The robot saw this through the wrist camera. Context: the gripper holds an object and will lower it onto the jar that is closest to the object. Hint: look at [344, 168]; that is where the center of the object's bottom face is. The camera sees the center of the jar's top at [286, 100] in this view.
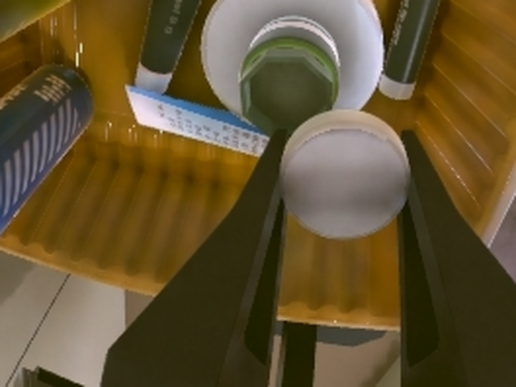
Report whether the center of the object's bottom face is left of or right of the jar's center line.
right
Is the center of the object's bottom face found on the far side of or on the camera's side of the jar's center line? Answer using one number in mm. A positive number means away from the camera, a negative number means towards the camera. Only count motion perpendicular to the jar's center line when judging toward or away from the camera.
+11
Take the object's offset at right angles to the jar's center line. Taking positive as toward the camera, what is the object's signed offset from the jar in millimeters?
-11 mm
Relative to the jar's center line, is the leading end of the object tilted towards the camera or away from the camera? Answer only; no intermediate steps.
away
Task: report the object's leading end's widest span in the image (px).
125
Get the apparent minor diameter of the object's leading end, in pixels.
114
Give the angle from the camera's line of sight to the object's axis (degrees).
24
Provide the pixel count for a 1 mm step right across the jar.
3.7
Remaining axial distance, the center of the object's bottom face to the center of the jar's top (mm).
14 mm
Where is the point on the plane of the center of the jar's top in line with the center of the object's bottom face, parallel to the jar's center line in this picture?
[343, 139]
